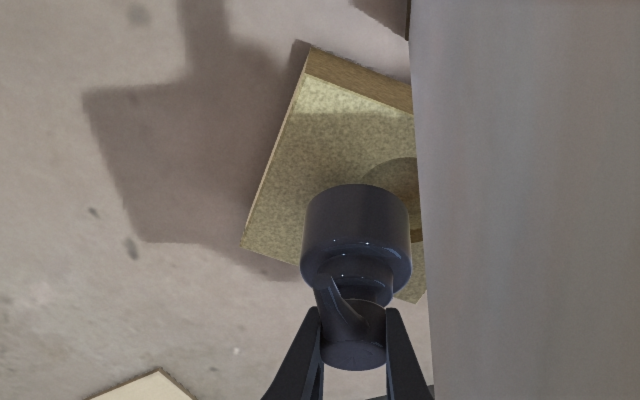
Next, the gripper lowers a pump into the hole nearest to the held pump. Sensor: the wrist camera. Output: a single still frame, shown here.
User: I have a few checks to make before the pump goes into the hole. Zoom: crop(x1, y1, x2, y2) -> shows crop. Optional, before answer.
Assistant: crop(180, 40, 520, 380)
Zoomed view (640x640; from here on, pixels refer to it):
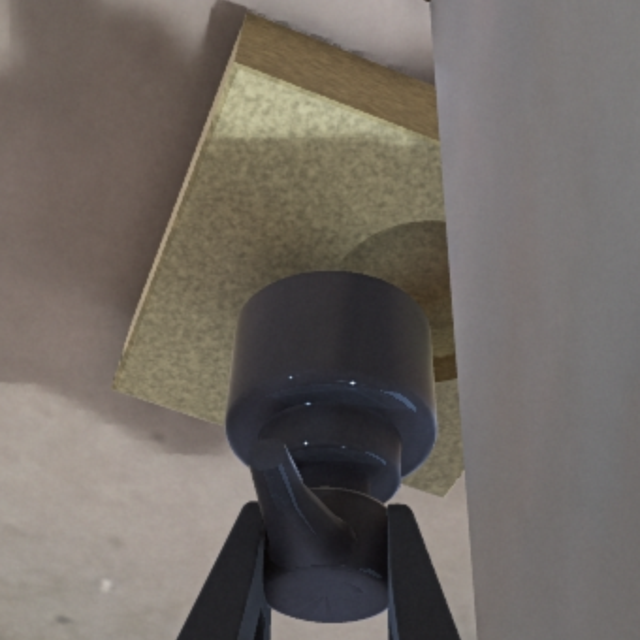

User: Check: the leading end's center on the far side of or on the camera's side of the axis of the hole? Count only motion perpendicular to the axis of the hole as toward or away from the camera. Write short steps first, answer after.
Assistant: Leading end at (332, 337), hole at (425, 306)
Gap along the axis ≈ 15.8 mm
Pushed straight in, it lands at (333, 288)
Its miss has a component of 22.7 px towards the camera
Scale that way ≈ 4.18 px/mm
Offset = 22.7 / 4.18 = 5.4 mm
So: Camera's side

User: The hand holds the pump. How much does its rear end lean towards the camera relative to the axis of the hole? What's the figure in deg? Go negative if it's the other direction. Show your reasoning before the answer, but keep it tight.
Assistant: Leading end at (332, 337)
30 mm back along its center line: (328, 482)
If it were straight, that would be at (328, 457)
The difference has a component of 28.9 px away from the camera
At about 4.52 px/mm, that's 28.9 / 4.52 = 6.4 mm
Its rear end leans asin(6.4 / 30) = 12° that way, so its leading end points towards the camera
So: -12

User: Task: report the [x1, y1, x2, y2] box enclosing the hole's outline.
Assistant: [325, 220, 527, 383]

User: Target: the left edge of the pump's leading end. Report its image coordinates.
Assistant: (235, 340)

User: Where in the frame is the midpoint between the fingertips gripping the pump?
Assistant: (327, 524)

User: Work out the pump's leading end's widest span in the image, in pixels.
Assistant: 195

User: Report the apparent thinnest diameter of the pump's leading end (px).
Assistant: 125

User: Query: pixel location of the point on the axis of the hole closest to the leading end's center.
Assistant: (430, 357)
